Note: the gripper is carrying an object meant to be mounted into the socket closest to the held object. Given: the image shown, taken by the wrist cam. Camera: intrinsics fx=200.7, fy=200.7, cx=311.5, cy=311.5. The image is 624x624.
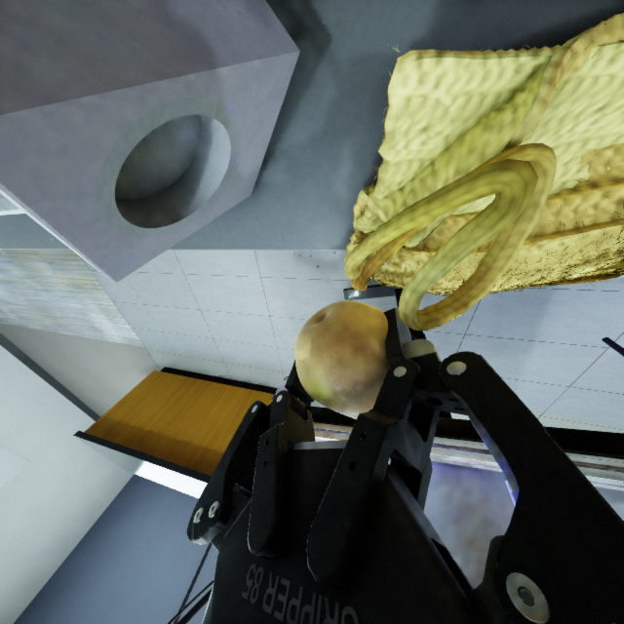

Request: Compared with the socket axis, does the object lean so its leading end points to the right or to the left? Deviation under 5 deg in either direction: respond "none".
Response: right
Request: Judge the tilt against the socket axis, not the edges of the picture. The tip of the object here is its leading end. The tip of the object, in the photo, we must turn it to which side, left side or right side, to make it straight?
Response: left
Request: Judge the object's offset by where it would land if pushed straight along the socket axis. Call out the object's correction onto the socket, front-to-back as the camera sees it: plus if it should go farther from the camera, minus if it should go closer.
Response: +8.3 mm
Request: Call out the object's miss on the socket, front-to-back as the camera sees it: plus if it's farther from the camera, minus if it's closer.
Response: -8.3 mm
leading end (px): (318, 317)
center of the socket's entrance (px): (182, 181)
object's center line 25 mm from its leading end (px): (342, 347)
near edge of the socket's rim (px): (140, 138)
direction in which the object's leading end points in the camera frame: [-0.60, -0.76, -0.26]
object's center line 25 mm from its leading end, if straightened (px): (345, 344)
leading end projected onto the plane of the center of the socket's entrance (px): (175, 172)
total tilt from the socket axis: 6 deg
